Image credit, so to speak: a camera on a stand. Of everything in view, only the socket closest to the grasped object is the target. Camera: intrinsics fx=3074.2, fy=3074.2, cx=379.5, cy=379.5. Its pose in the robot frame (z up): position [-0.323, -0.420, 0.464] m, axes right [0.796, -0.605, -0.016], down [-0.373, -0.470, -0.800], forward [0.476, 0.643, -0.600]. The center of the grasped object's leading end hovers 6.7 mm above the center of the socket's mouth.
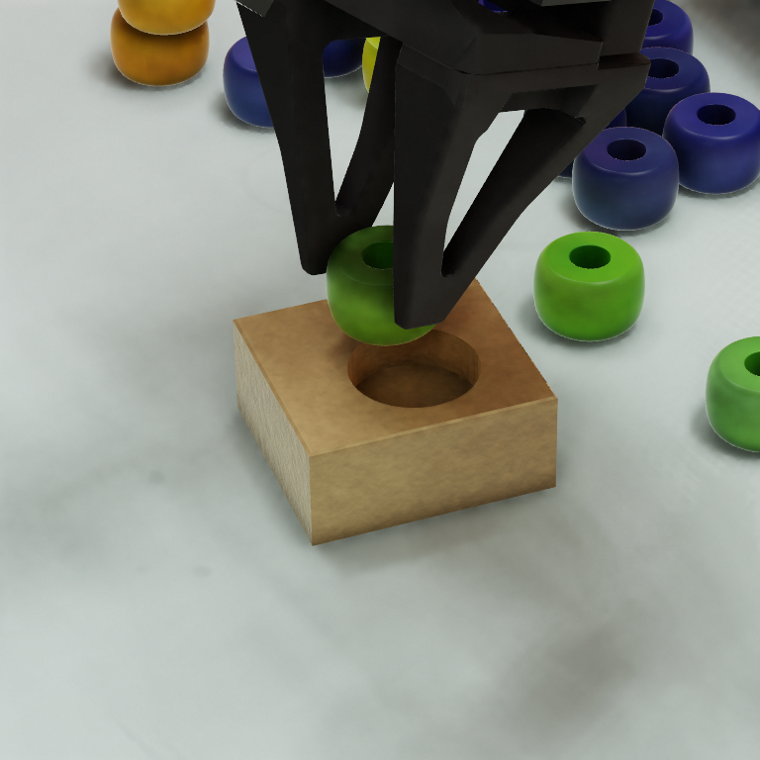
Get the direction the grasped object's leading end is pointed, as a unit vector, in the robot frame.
[0.07, 0.02, -1.00]
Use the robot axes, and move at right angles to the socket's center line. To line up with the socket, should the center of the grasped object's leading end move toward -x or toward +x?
-x
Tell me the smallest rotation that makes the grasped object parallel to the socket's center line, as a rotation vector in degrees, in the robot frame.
[-1, 4, 0]
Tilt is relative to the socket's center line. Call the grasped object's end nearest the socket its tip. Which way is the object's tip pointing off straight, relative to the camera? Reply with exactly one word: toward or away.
away
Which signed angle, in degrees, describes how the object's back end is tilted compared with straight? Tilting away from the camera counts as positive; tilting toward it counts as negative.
-4°
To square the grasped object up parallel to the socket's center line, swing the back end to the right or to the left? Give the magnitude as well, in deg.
right, 2°
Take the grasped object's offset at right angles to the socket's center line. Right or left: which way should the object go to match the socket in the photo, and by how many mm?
Right, 5.9 mm
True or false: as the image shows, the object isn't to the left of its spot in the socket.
False
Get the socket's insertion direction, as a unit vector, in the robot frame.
[0.00, 0.00, -1.00]
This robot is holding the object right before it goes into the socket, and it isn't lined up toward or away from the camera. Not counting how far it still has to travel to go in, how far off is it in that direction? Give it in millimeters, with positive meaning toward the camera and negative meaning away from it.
-11.9 mm
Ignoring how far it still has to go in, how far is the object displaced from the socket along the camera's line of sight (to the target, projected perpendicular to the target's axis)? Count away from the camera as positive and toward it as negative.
+11.9 mm
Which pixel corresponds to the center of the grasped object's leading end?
(388, 315)
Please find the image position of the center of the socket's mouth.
(414, 367)
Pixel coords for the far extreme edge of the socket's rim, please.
(413, 327)
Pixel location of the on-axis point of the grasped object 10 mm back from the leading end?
(386, 282)
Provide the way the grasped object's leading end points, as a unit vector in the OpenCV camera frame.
[0.06, 0.76, 0.65]
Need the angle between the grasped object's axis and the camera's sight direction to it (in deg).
51°
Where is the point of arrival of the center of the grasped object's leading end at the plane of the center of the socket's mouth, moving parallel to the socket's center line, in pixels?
(388, 337)
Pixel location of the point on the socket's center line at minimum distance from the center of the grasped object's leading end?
(413, 344)
